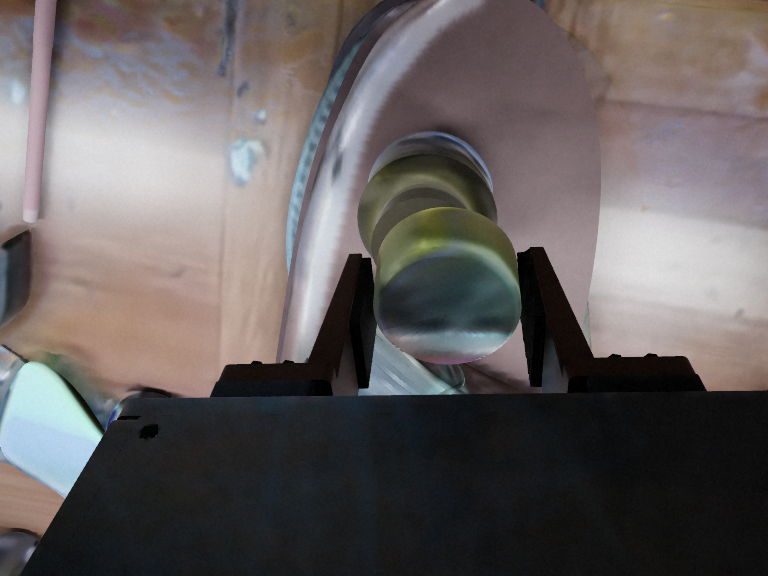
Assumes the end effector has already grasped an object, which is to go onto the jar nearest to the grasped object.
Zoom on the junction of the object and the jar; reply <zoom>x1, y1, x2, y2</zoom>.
<zoom>300, 160, 530, 390</zoom>
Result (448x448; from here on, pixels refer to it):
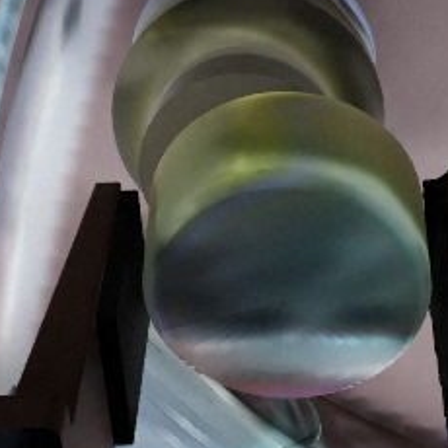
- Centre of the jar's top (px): (242, 172)
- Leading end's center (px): (285, 213)
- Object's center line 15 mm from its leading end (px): (286, 268)
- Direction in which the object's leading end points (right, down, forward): [0.07, -0.62, 0.78]
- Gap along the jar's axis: 15.8 mm
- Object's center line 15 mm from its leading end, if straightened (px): (285, 249)
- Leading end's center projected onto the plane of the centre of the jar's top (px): (284, 180)
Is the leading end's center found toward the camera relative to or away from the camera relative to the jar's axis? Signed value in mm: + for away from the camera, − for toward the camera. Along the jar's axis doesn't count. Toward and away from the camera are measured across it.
1.3
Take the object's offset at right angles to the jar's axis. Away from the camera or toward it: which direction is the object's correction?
Toward the camera.
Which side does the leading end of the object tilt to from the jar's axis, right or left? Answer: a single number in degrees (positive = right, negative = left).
-1.1
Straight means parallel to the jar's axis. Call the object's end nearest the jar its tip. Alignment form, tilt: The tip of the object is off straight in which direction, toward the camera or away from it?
The tip is off straight by 13.9° toward the camera.
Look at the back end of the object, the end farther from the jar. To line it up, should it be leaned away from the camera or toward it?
Toward it
